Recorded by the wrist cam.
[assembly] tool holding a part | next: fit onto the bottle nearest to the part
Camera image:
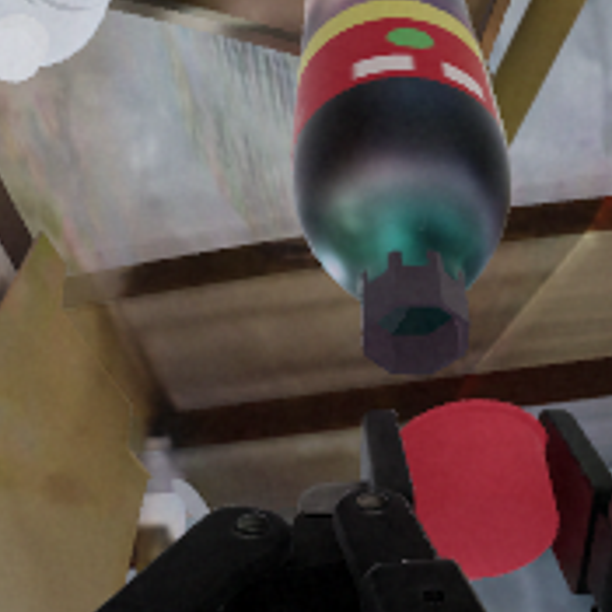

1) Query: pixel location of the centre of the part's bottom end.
[468, 454]
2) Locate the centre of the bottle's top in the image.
[415, 340]
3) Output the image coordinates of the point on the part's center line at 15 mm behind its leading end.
[477, 515]
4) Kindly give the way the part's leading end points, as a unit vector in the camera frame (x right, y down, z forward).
[-0.03, -0.72, 0.69]
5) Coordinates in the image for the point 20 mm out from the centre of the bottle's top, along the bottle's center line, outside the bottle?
[421, 408]
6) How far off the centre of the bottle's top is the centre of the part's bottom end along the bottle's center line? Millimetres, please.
33.7 mm
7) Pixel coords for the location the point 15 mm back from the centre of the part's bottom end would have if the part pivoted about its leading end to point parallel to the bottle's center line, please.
[476, 518]
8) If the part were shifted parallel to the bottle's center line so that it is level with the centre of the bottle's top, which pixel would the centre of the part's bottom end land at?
[452, 334]
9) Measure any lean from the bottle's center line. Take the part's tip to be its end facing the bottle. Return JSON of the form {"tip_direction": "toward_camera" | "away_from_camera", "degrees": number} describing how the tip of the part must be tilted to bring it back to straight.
{"tip_direction": "toward_camera", "degrees": 4}
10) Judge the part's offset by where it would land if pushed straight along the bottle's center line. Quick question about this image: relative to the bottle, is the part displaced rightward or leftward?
It's displaced rightward.
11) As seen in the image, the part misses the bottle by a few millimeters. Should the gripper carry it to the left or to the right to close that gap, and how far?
To the left, 8.5 mm
